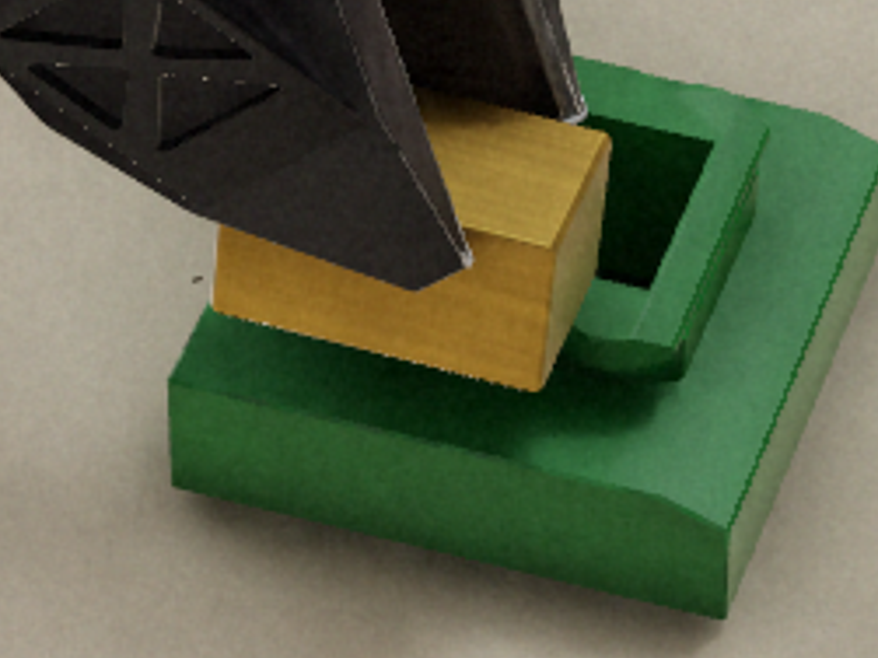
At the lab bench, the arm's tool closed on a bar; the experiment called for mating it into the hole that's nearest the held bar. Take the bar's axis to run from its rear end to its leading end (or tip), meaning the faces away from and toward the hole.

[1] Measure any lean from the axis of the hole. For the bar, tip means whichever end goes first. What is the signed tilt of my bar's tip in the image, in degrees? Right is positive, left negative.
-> -4.4°
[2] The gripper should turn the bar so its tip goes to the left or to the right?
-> So the tip goes to the right.
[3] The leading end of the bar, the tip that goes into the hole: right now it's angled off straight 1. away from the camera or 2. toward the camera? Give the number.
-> 2
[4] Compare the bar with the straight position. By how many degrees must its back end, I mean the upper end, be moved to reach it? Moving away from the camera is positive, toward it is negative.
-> -5.8°
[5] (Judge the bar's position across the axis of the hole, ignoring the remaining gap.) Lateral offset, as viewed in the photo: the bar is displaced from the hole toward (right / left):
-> Left
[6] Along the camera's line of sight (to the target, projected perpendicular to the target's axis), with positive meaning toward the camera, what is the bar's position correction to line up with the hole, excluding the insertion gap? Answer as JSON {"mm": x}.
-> {"mm": -15.7}
